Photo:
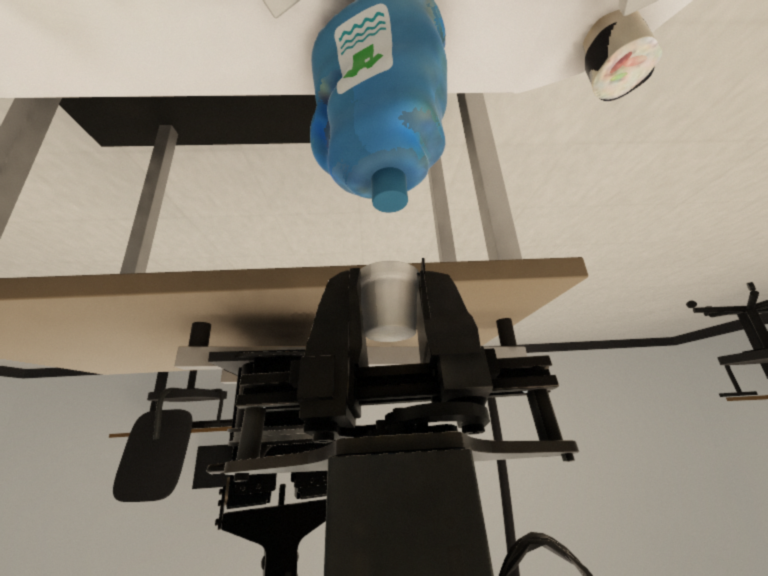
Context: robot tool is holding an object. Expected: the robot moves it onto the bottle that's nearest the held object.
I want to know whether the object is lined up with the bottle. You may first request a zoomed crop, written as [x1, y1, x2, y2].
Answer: [290, 140, 500, 350]
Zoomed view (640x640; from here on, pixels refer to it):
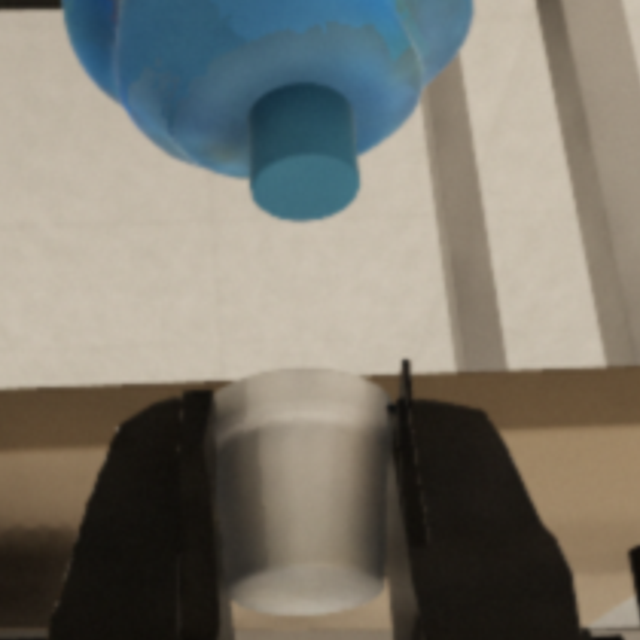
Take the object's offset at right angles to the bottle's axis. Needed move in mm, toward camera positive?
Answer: 1.5 mm
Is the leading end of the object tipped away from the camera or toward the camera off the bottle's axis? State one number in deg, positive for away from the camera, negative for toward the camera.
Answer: 5
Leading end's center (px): (297, 415)
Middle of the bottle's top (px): (305, 191)
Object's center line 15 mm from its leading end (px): (302, 523)
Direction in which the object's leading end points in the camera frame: [-0.04, -0.90, 0.44]
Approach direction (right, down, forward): [-0.06, -0.93, 0.37]
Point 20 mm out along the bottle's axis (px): (314, 317)
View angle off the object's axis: 62°
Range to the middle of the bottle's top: 14.3 cm
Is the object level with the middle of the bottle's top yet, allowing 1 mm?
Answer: No
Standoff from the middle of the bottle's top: 33.3 mm
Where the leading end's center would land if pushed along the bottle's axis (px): (283, 199)
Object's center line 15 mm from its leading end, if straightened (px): (305, 526)
